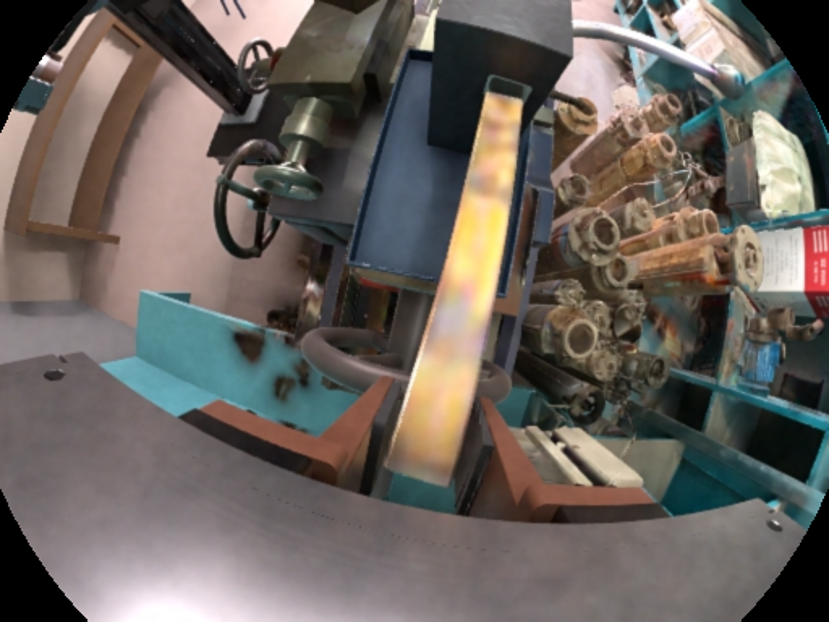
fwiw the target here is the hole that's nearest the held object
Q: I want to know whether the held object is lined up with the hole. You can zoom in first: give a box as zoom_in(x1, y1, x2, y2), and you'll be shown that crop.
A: zoom_in(400, 0, 630, 230)
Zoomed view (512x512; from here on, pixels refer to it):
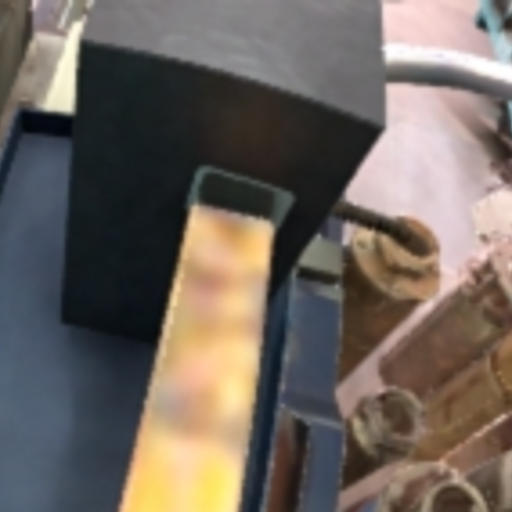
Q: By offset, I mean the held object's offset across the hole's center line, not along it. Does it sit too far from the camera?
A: No.
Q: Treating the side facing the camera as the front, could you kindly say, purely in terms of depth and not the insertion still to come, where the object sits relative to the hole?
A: In front of it
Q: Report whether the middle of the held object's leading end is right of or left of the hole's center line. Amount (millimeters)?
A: Left, 1.0 mm
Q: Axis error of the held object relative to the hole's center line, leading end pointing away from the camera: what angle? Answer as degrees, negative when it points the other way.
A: 8
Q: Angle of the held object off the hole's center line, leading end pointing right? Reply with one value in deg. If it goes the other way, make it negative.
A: 0
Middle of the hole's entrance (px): [238, 202]
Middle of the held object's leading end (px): [228, 231]
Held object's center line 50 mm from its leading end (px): [188, 443]
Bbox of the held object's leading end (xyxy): [184, 198, 275, 263]
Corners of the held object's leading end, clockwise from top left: [192, 198], [275, 218], [260, 263], [184, 244]
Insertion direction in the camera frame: [0.24, -0.97, -0.05]
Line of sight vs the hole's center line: 49°
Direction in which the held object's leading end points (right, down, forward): [0.25, -0.96, 0.10]
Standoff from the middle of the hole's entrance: 11.9 mm
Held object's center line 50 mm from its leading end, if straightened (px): [183, 460]
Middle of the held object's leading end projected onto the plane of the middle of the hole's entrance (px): [235, 189]
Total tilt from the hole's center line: 8°
